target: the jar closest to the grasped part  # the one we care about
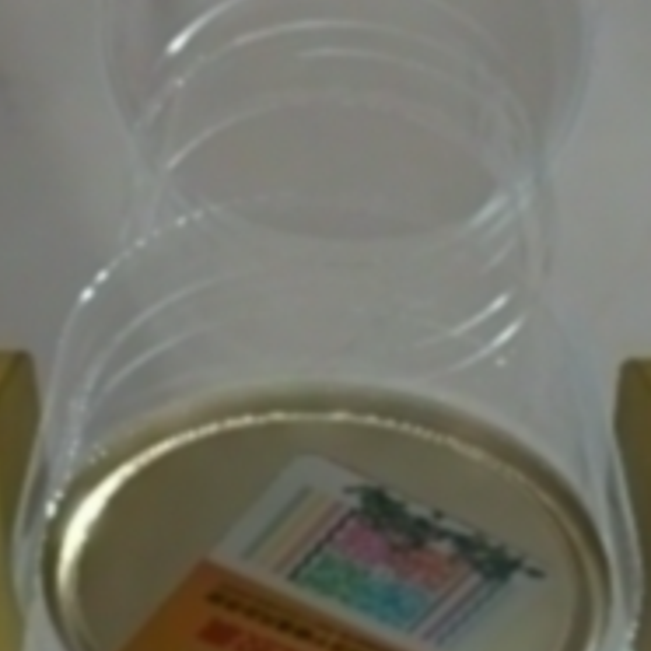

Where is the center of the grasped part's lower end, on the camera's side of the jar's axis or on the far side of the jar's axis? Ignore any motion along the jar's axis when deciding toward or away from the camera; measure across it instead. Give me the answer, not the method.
far side
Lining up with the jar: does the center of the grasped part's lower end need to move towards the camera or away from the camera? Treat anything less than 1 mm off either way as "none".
towards
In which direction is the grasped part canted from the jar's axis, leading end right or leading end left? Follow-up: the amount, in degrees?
1.7° left
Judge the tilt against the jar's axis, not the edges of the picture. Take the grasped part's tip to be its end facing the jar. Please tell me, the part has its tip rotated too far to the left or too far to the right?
Too far to the left.
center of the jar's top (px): [331, 263]
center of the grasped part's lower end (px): [325, 408]
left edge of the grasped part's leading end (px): [54, 391]
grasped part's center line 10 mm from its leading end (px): [323, 531]
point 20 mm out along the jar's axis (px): [319, 479]
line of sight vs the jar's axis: 41.7°
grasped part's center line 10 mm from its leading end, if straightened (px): [318, 531]
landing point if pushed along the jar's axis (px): [331, 298]
